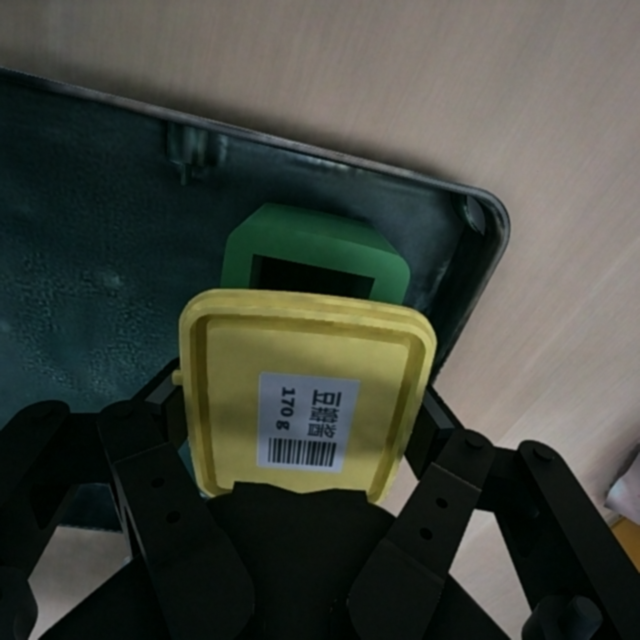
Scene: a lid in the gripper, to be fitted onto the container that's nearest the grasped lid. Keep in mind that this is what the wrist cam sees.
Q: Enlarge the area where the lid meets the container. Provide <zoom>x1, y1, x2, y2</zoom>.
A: <zoom>150, 70, 540, 460</zoom>
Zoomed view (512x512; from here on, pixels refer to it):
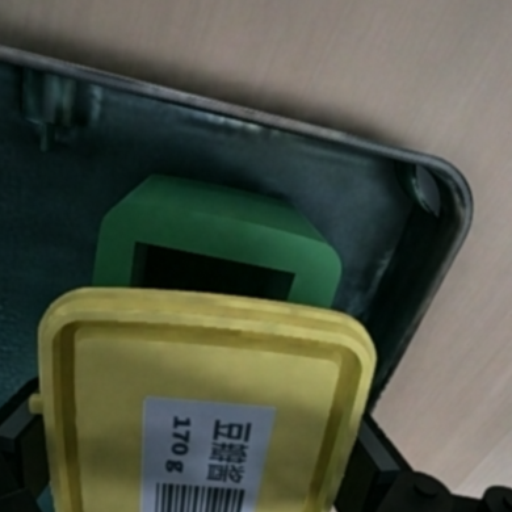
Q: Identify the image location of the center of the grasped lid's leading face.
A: (192, 448)
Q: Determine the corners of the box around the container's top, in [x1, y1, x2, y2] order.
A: [74, 186, 360, 463]
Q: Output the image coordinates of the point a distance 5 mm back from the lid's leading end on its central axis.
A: (191, 463)
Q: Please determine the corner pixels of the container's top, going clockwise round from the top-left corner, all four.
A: (103, 186), (360, 248), (270, 463), (74, 429)
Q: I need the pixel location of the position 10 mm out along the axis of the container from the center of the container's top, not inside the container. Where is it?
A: (200, 368)
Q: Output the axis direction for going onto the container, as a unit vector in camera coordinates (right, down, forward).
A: [0.00, -0.52, 0.85]
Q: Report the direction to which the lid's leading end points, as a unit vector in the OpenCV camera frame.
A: [0.01, -0.52, 0.85]
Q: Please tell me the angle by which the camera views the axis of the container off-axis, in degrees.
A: 34
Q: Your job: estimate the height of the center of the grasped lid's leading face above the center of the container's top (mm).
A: 34.7
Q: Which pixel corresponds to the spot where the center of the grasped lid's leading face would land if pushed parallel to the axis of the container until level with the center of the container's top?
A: (198, 367)
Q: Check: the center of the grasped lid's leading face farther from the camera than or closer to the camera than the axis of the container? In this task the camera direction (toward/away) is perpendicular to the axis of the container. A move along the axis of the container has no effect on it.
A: Farther
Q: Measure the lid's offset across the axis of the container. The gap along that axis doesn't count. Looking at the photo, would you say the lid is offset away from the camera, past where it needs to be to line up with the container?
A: Yes
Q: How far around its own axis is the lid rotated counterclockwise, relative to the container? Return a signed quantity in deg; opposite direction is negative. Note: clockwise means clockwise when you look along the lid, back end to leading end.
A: +8
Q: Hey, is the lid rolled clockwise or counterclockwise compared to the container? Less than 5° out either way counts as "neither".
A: Counterclockwise
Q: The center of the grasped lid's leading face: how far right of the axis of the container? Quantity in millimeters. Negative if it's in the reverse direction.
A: -0.6
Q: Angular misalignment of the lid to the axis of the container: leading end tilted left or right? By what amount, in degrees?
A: 0°
